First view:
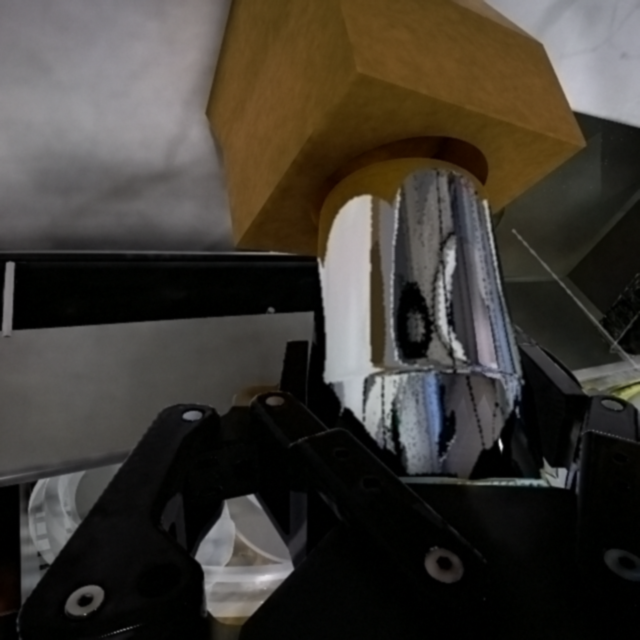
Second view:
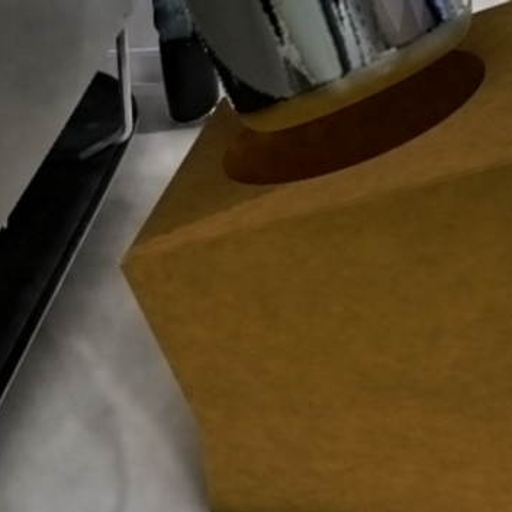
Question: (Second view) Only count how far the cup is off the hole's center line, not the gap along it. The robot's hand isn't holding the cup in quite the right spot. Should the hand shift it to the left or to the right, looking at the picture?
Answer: It should shift it to the left.
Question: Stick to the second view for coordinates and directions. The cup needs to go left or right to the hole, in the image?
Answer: Left
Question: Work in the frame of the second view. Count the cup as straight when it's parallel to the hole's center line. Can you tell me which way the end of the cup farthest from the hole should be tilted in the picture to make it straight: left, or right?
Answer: Right
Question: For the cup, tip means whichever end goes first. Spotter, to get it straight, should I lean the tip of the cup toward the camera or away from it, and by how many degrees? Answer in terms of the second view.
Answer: Away from the camera, 9.6°
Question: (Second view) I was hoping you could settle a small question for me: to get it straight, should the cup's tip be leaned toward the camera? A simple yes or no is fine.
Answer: No
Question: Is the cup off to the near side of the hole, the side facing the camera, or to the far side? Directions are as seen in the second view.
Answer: far
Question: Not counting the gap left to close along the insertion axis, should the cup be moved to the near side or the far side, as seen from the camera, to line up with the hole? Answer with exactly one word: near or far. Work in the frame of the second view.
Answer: near
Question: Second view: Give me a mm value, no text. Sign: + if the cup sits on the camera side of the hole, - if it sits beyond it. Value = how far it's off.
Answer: -1.8
